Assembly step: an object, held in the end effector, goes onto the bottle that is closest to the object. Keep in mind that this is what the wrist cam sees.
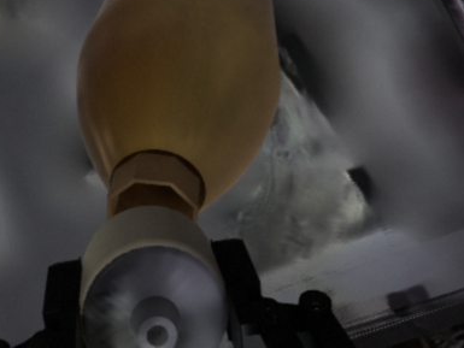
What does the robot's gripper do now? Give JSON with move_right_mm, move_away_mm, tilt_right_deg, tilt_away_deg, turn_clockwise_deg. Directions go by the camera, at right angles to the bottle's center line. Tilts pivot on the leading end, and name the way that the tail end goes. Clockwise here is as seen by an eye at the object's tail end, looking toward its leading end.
{"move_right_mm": -1.6, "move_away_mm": 6.4, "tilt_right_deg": -7, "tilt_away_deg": 23, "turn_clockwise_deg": 0}
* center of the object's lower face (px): [148, 269]
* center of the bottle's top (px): [151, 216]
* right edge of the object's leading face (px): [214, 278]
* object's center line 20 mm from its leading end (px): [153, 308]
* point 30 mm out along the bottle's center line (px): [138, 294]
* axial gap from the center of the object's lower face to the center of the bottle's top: 26.5 mm
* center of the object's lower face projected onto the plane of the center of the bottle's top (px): [159, 202]
